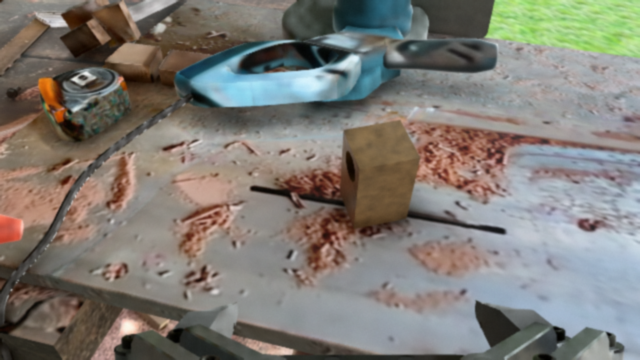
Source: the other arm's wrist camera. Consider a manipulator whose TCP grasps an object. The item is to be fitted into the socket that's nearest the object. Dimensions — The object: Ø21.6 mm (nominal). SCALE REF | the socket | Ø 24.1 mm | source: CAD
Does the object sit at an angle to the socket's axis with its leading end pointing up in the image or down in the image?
Down
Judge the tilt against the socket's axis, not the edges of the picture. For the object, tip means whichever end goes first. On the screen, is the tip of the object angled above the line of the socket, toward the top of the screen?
No
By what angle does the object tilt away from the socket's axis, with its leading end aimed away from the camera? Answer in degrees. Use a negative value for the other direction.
6
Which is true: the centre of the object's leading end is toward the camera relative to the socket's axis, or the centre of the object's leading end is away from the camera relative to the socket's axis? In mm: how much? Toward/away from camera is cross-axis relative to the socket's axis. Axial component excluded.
Hard to tell from this view: probably between 4 mm toward and 10 mm away. I'd look again from closer, or from another side.
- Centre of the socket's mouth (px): [350, 166]
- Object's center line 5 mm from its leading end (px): [12, 229]
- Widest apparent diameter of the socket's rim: 32 px
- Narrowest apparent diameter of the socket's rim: 7 px
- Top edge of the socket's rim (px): [347, 150]
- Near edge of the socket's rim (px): [354, 165]
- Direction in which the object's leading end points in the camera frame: [0.96, 0.06, 0.27]
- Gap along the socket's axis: 236 mm
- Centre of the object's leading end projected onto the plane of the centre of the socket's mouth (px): [350, 167]
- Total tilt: 15°
